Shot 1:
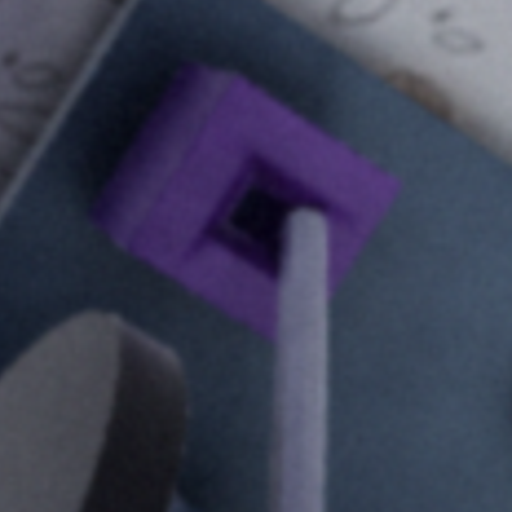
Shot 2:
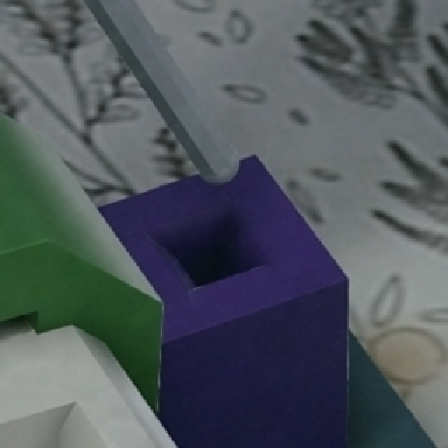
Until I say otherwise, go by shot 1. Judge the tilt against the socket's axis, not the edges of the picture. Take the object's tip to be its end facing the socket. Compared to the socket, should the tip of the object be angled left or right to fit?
Left.
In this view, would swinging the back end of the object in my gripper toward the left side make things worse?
Yes
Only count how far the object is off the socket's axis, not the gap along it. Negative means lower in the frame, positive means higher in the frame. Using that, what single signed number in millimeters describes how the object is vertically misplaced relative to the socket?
+0.8 mm
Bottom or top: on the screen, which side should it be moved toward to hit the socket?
bottom
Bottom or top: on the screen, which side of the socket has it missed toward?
top
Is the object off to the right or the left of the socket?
It's off to the right.
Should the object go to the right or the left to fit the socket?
It should go to the left.
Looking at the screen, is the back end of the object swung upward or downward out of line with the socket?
downward
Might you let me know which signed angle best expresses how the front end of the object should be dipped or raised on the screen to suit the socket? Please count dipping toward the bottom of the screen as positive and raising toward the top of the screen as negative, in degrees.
+20°
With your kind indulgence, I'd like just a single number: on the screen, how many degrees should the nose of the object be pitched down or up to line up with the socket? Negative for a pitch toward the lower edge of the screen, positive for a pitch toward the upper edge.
-20°
